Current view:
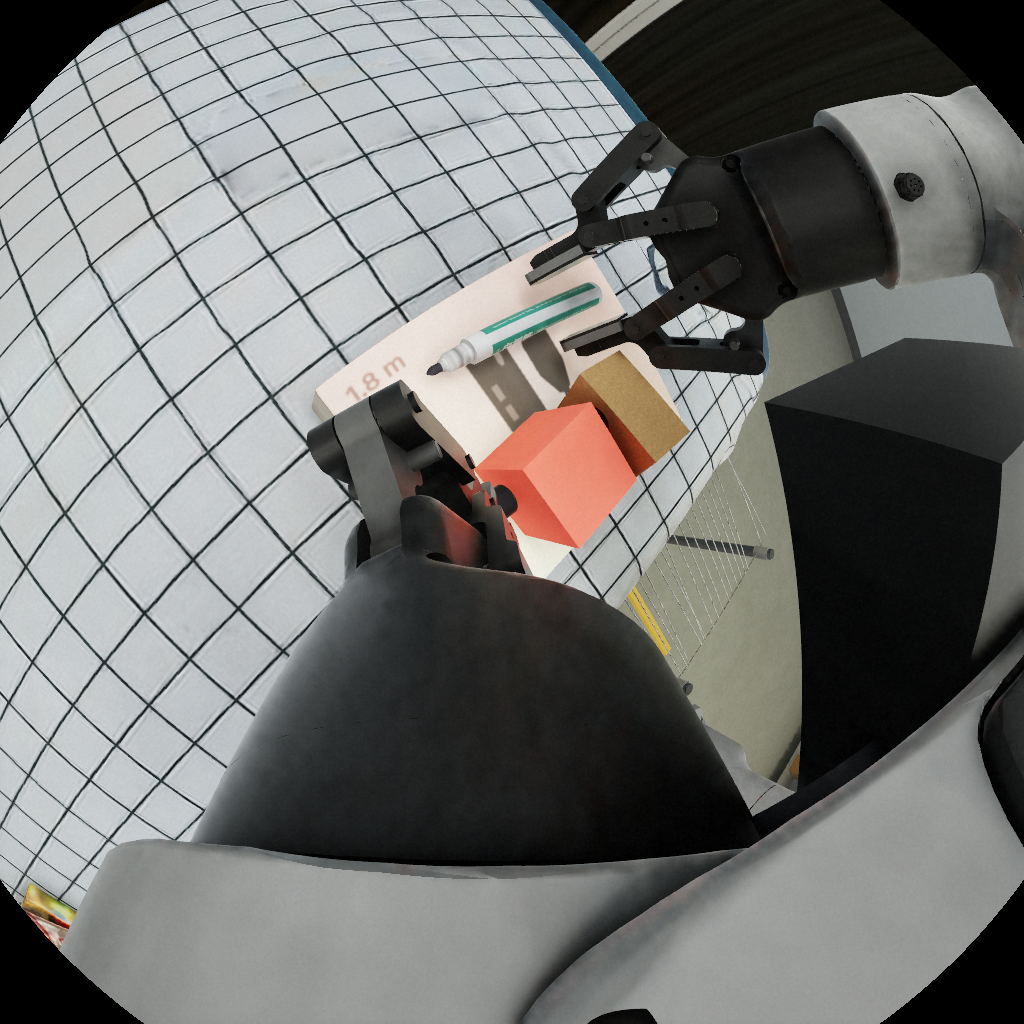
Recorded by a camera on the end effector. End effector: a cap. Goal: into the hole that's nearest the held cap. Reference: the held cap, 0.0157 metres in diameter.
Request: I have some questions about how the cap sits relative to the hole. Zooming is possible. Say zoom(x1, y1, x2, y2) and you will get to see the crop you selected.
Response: zoom(460, 370, 630, 540)
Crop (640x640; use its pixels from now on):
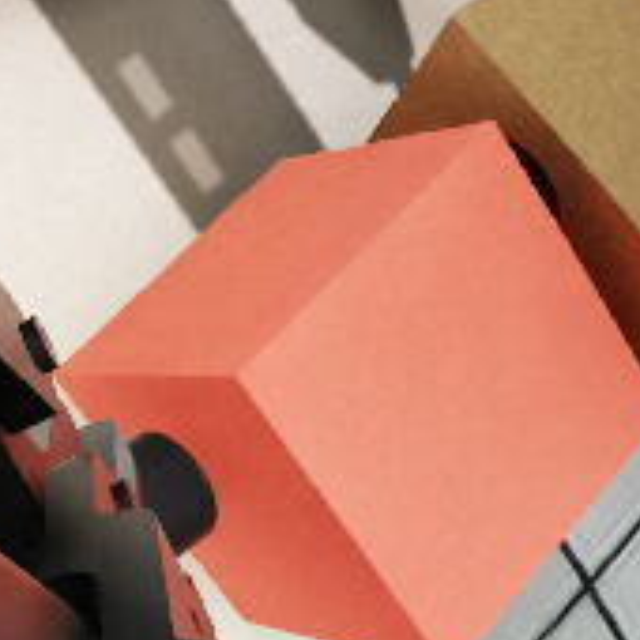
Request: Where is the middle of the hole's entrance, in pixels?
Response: (511, 191)
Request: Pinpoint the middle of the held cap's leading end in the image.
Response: (173, 484)
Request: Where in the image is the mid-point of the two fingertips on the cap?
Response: (80, 572)
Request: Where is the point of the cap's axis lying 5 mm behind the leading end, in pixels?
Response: (145, 504)
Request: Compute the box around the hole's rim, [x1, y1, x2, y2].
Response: [464, 135, 560, 246]
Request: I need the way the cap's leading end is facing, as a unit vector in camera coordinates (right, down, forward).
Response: [0.69, -0.52, 0.51]
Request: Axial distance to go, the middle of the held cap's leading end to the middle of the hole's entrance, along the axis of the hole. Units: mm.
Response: 61.9 mm
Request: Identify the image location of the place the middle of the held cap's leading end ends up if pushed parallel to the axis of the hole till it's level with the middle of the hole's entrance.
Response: (497, 244)
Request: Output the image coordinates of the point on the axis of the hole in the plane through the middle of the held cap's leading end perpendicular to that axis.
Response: (175, 434)
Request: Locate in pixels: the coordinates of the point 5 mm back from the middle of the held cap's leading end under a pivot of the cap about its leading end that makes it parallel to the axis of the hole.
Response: (143, 506)
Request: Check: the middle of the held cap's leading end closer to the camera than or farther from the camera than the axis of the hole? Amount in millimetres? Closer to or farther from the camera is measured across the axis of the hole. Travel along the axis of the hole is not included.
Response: farther, 10.0 mm
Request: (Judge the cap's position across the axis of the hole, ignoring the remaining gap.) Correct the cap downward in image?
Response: No
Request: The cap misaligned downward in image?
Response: Yes
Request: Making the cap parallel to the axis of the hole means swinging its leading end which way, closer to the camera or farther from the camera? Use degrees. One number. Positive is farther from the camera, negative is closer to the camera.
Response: -8.8
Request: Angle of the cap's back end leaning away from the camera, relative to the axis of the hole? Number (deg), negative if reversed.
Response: -8.8
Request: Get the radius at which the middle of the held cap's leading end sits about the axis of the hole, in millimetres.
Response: 11.1 mm
